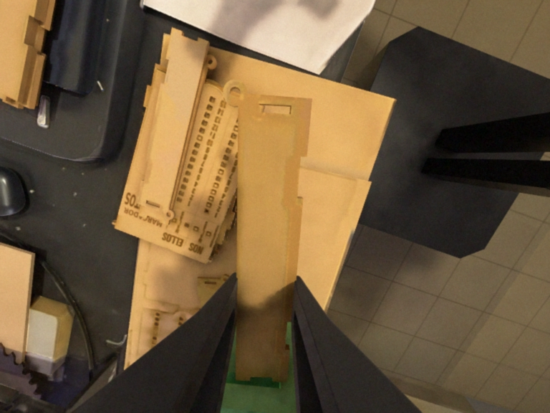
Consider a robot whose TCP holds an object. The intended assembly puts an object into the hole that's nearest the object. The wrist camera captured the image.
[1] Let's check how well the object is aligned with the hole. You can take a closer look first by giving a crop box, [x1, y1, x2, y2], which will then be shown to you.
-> [160, 200, 370, 410]
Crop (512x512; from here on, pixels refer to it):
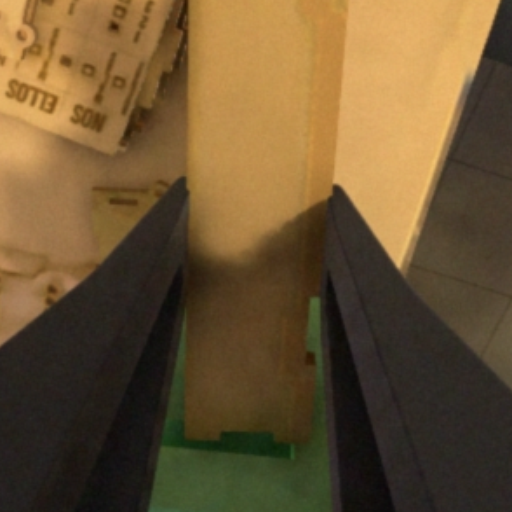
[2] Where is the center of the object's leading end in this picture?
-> (247, 434)
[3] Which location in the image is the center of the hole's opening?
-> (225, 437)
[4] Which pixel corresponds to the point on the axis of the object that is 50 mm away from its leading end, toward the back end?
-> (257, 224)
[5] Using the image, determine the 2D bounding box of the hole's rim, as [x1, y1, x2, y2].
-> [152, 417, 294, 459]
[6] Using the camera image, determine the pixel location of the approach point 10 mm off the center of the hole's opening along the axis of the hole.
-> (226, 399)
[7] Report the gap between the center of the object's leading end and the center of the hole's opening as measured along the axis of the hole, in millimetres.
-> 1.5 mm
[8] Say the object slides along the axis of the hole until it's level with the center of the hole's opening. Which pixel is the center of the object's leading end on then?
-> (246, 439)
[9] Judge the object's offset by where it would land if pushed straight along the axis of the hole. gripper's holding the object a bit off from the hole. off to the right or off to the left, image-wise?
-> to the right
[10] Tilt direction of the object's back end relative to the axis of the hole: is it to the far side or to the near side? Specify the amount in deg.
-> near side, 1°
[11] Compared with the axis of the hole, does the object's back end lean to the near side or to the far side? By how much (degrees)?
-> near side, 1°
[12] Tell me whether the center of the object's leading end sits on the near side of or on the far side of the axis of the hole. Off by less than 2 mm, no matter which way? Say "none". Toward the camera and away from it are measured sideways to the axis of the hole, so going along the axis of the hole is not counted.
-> none
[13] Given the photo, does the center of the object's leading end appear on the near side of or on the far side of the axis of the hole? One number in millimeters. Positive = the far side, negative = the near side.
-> -0.3
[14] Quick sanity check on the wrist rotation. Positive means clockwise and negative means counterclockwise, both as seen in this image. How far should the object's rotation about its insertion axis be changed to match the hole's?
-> 3°
